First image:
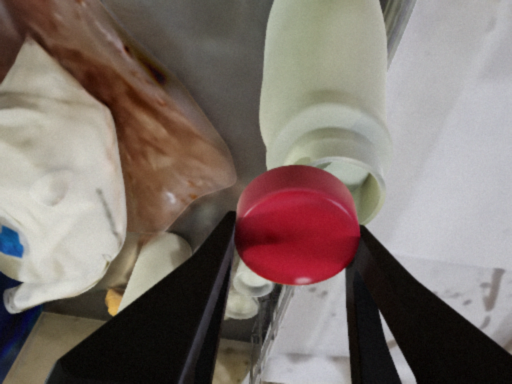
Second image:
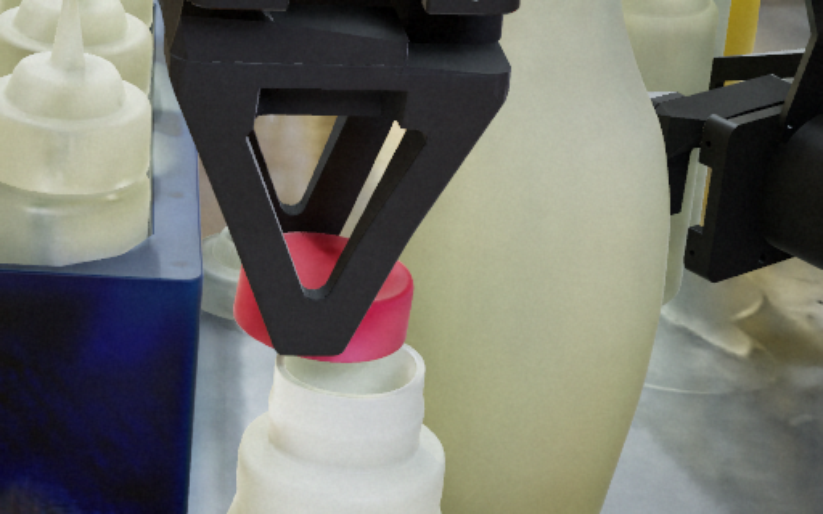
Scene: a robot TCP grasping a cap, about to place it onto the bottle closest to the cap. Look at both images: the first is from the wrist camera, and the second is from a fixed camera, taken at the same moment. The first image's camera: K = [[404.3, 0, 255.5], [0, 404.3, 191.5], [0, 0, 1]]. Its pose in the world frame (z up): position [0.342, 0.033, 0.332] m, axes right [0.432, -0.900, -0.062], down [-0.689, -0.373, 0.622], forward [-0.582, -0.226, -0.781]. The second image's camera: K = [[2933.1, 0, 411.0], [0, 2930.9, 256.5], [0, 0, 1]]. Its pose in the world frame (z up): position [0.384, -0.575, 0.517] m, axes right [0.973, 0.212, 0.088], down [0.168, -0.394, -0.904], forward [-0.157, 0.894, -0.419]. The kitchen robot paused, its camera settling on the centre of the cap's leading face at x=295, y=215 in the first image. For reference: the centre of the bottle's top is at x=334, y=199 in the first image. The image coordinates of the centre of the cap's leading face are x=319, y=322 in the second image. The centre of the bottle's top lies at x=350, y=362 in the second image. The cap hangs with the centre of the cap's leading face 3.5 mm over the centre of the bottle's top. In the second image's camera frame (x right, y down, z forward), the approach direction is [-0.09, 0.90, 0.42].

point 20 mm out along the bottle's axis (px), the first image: x=340, y=243
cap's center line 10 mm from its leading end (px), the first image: x=296, y=235
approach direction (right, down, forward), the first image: [0.06, -0.62, 0.78]
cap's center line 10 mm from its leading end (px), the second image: x=326, y=281
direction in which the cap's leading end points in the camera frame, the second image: [-0.17, 0.90, 0.40]
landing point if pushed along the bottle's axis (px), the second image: x=318, y=337
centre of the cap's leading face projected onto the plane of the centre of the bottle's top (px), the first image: x=295, y=208
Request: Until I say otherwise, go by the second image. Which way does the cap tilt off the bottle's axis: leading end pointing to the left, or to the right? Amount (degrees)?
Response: left, 5°
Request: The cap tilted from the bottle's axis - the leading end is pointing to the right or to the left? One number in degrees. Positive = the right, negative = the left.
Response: -5
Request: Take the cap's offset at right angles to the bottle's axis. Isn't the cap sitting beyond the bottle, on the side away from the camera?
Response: Yes
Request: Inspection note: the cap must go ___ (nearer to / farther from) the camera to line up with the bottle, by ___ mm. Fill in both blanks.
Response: Nearer to, 11 mm
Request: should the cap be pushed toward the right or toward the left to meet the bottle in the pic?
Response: toward the right
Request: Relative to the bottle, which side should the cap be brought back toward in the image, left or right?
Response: Right
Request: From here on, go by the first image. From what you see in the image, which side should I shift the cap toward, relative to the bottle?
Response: The right
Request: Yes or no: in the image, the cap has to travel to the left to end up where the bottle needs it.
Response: No
